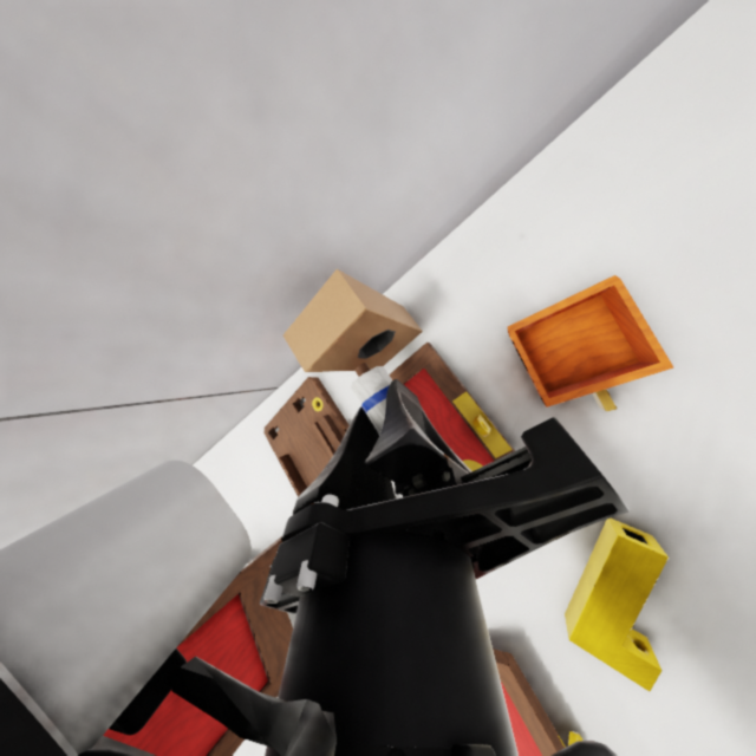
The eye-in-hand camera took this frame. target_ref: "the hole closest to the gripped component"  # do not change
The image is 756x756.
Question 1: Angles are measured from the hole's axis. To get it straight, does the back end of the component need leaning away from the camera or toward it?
Toward the camera
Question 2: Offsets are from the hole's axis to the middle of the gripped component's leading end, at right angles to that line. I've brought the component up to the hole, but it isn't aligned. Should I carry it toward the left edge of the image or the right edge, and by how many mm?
The right edge, 17 mm
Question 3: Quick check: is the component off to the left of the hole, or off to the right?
It's off to the left.
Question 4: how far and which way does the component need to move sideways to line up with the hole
17 mm right
